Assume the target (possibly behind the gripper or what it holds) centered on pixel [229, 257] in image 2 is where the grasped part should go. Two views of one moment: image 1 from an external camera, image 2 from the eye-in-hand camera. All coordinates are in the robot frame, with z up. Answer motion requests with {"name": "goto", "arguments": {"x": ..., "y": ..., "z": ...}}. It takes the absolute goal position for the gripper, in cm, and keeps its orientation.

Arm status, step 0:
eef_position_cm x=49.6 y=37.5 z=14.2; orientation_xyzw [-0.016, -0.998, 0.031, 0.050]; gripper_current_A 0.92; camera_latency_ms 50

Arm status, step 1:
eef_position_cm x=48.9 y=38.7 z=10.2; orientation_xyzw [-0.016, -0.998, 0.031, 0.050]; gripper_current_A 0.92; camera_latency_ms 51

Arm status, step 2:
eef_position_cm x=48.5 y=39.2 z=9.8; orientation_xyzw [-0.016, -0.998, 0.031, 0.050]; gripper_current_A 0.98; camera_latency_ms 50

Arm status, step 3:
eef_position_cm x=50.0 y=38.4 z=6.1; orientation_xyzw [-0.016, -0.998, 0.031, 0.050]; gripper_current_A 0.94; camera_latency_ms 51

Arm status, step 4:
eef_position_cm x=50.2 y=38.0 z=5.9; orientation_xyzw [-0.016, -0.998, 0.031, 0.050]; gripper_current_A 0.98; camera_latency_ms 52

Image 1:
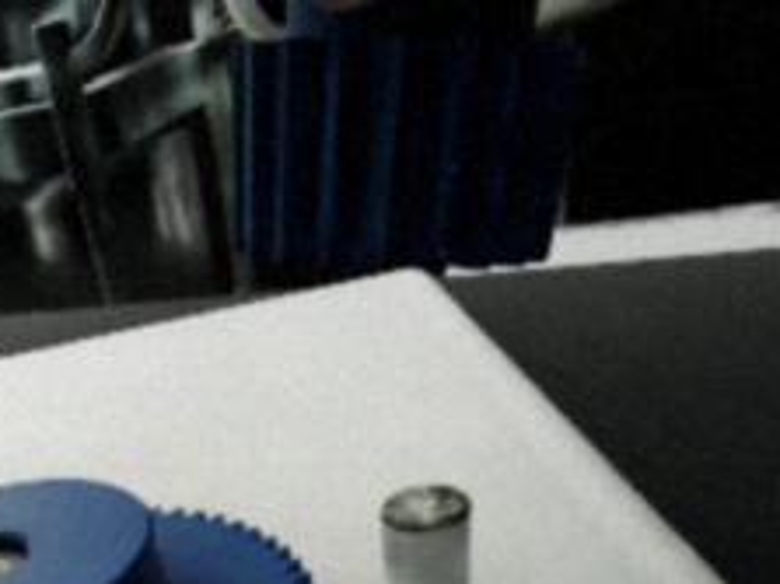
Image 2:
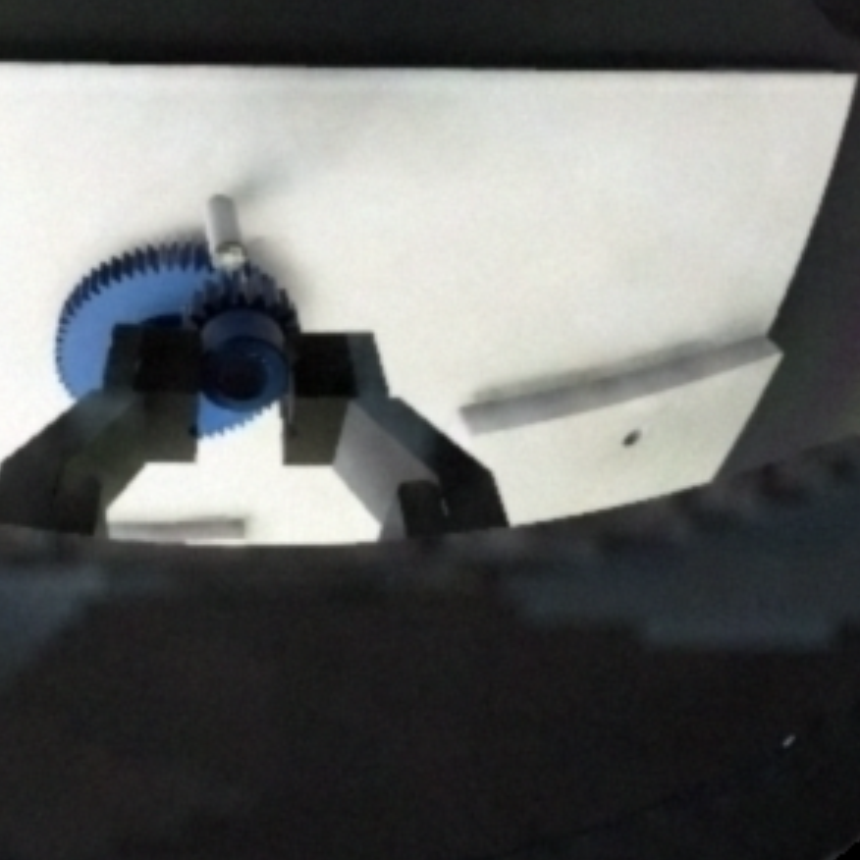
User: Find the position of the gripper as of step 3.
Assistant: x=50.0 y=38.4 z=6.1
